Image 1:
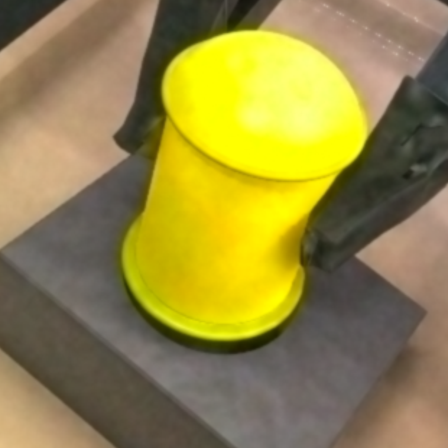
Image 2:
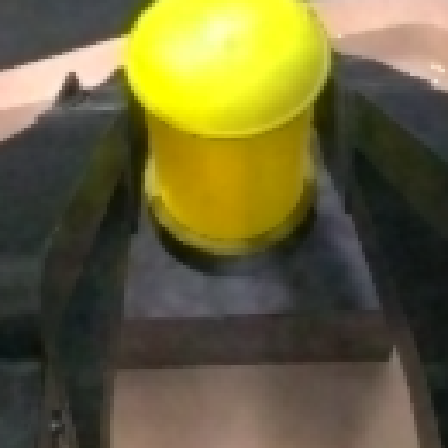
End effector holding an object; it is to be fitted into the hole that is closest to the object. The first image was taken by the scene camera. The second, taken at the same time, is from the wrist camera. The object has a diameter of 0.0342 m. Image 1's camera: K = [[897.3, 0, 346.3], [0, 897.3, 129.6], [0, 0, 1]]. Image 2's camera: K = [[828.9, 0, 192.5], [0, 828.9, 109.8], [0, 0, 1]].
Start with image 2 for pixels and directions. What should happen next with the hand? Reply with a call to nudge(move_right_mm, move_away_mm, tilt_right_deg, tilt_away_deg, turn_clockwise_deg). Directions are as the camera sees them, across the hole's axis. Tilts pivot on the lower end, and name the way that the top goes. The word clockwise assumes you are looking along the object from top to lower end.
nudge(-0.3, -2.0, -4, 2, 0)
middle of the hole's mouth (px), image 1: (214, 272)
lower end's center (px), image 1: (214, 264)
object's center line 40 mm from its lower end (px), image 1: (266, 107)
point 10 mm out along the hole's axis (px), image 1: (228, 241)
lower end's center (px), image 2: (230, 178)
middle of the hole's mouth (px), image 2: (232, 197)
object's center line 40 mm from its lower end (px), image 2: (227, 55)
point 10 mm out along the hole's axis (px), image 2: (227, 172)
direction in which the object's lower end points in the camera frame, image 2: [0.05, 0.57, 0.82]
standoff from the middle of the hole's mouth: 0.45 cm
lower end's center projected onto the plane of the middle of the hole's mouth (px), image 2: (232, 189)
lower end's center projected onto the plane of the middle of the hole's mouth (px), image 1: (208, 278)
